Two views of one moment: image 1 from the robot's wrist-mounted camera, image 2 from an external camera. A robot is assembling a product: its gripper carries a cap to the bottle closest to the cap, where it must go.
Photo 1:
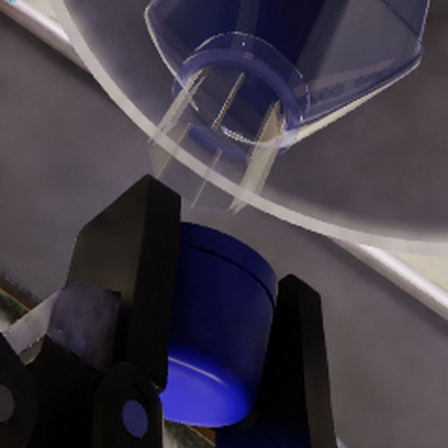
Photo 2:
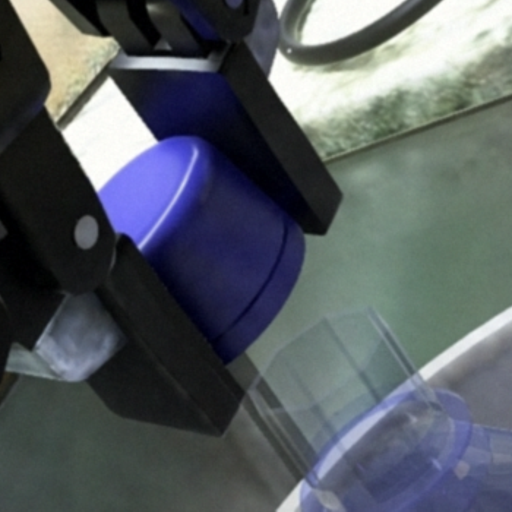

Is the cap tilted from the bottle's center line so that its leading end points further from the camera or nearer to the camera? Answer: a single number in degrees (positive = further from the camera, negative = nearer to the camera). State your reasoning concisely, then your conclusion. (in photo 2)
If it were straight, the cap would be seen about 67° from end-on
It's seen about 63° from end-on
Its back end leans 67 - 63 = 4° nearer to the camera, so its leading end points further from the camera
Final answer: +4
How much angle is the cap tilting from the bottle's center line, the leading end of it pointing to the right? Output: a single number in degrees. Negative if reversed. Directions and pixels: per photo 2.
+11
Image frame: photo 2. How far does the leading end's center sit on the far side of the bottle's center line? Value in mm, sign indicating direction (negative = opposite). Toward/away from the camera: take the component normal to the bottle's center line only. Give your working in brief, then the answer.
Photo 2: leading end at (225, 299), bottle at (317, 359)
Photo 1: leading end at (196, 268), bottle at (202, 168)
Let g be the gap along the axis, d the offset away from photo 2's camera, and s the offset to the right in photo 2
s ≈ -6.4 mm
In photo 2 it looks 15.2 mm out along the axis: 0.9 g + 0.44 d + 0.01 s = 15.2
In photo 1 it looks 7.9 mm across the axis (right is positive): -0.85 d - 0.53 s = 7.9
Solving: g = 19.6 mm, d = -5.3 mm
Final answer: -5.3
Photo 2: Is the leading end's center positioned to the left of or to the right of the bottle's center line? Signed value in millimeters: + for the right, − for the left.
-6.4
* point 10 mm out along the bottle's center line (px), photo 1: (184, 202)
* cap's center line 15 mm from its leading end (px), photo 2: (158, 238)
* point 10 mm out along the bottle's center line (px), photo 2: (284, 311)
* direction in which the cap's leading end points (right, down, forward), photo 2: [0.65, 0.66, 0.38]
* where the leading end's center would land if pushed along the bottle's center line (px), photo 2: (292, 395)
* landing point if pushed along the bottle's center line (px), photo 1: (230, 194)
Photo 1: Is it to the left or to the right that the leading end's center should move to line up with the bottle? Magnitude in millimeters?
7.9 mm left
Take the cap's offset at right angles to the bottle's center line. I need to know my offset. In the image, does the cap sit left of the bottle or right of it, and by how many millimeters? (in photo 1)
Right of it, 7.9 mm
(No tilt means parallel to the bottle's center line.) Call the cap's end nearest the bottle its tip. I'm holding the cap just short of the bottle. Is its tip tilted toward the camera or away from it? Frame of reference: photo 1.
Toward the camera.
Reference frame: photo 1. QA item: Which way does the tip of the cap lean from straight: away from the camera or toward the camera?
The tip leans 7° toward the camera.
